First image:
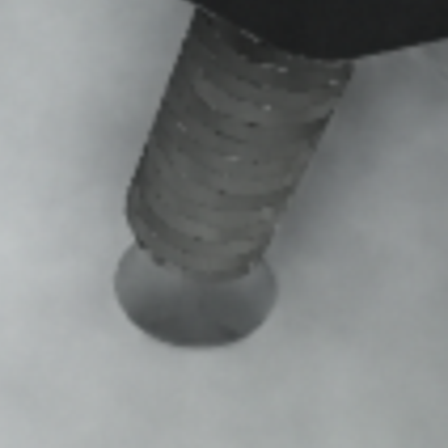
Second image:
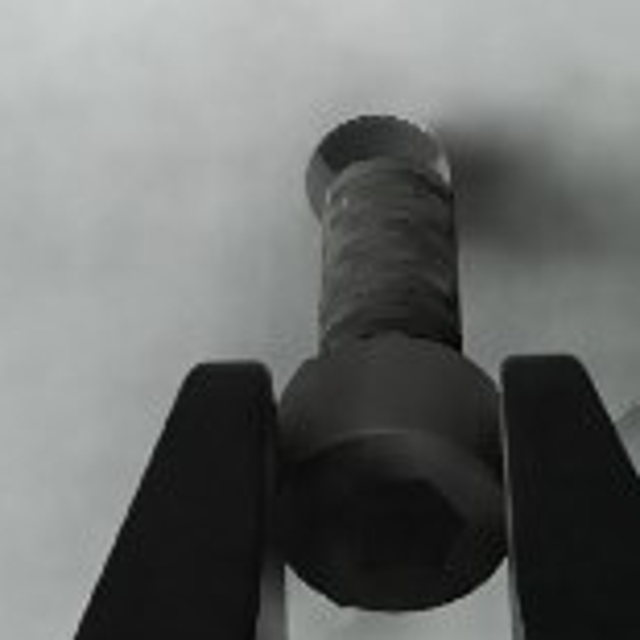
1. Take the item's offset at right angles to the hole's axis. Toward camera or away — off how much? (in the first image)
1 mm away from the camera.
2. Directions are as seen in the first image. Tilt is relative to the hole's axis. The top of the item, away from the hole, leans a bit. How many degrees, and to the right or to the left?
12° to the right
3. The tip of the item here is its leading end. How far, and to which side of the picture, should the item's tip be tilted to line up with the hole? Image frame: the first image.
12° to the right
